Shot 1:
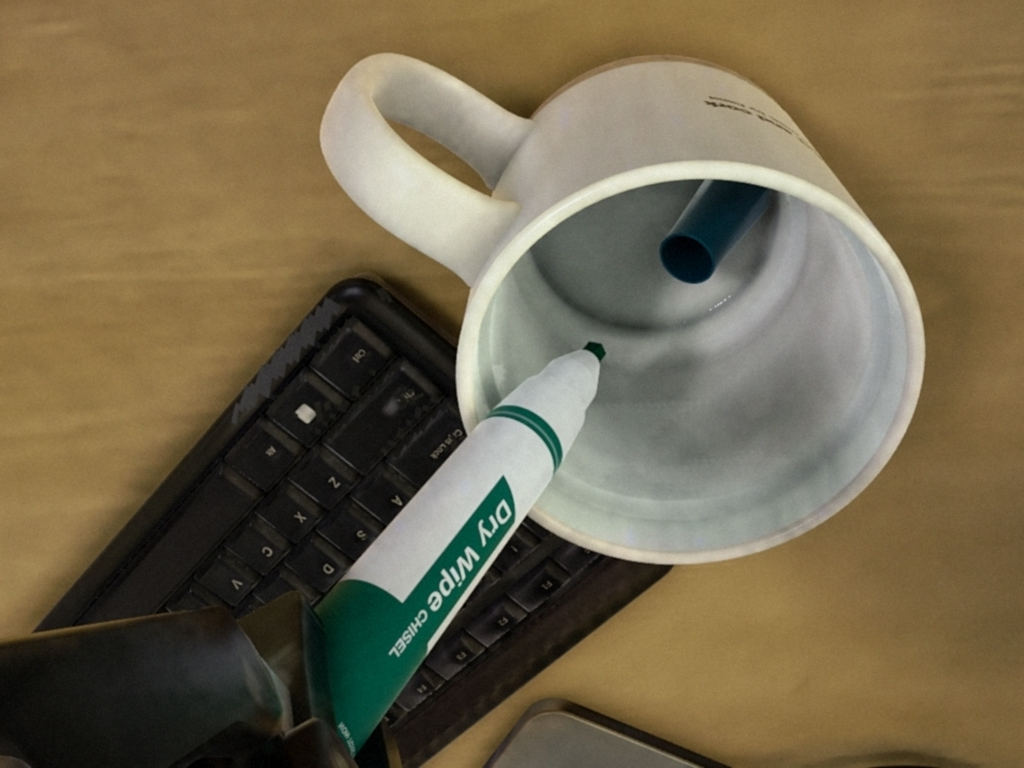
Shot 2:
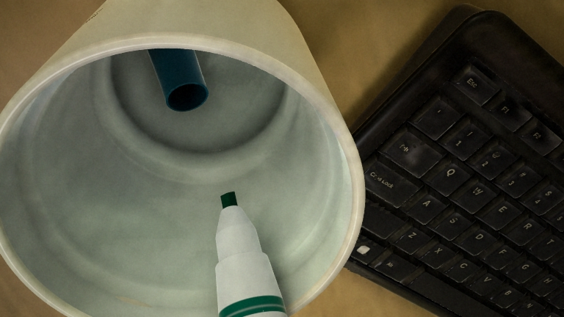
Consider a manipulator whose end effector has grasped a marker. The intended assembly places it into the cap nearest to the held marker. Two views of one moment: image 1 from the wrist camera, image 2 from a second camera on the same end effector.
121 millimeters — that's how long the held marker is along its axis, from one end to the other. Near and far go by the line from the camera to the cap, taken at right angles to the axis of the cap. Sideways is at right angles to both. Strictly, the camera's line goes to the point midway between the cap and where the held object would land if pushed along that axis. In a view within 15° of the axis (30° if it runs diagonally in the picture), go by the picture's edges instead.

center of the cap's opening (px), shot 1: [686, 259]
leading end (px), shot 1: [596, 345]
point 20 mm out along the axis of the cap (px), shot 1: [651, 306]
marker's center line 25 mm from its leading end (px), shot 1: [547, 406]
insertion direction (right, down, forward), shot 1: [0.51, -0.61, 0.60]
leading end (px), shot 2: [228, 191]
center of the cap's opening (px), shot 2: [187, 97]
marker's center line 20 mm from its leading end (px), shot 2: [240, 249]
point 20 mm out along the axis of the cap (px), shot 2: [204, 145]
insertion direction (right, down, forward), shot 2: [-0.35, -0.80, 0.48]
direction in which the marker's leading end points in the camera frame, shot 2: [-0.23, -0.80, 0.55]
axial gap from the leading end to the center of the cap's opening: 34.6 mm
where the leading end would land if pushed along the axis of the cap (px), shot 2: [198, 107]
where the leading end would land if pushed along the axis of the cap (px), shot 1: [661, 261]
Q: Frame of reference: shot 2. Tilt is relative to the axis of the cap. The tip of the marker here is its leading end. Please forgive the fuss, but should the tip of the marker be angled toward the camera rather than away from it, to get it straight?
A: Yes
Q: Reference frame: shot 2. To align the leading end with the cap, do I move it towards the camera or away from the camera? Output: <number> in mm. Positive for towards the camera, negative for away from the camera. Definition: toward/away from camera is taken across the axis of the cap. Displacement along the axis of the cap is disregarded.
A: +6.7
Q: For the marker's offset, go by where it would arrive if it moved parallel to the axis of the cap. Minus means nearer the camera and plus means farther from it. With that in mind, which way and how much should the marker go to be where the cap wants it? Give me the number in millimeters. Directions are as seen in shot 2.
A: -6.7 mm
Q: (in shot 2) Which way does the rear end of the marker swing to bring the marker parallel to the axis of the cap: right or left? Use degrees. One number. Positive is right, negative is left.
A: +7
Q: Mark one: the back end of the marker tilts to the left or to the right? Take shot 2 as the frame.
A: left
